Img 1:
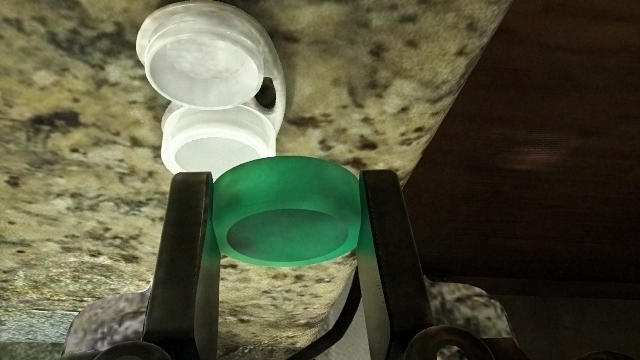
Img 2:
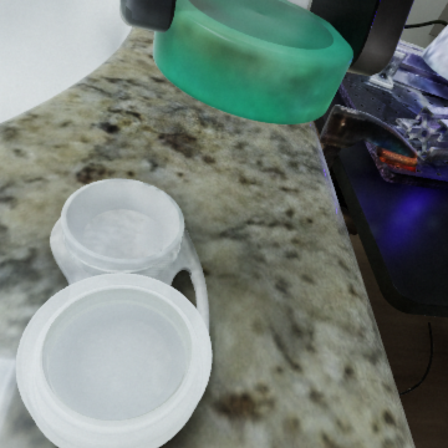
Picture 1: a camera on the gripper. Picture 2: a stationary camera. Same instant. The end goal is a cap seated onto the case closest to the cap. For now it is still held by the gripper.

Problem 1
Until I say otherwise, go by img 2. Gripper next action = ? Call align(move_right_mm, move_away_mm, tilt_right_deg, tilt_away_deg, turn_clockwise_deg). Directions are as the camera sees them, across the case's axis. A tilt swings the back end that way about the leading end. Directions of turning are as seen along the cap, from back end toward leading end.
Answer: align(-18.1, -5.0, -1, -1, 0)
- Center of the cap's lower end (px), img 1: (286, 196)
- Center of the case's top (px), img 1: (204, 75)
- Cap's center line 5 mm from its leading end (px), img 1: (287, 218)
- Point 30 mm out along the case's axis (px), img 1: (195, 189)
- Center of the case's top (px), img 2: (125, 216)
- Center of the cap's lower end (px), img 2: (243, 75)
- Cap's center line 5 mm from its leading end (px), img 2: (252, 43)
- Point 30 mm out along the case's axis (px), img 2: (130, 80)
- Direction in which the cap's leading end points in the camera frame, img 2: [-0.24, 0.62, 0.75]
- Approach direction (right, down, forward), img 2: [-0.22, 0.61, 0.76]
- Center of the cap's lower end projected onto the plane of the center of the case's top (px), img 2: (205, 215)
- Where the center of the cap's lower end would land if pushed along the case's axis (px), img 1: (286, 69)
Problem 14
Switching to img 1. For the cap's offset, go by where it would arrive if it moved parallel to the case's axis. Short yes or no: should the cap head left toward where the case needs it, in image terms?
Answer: Yes
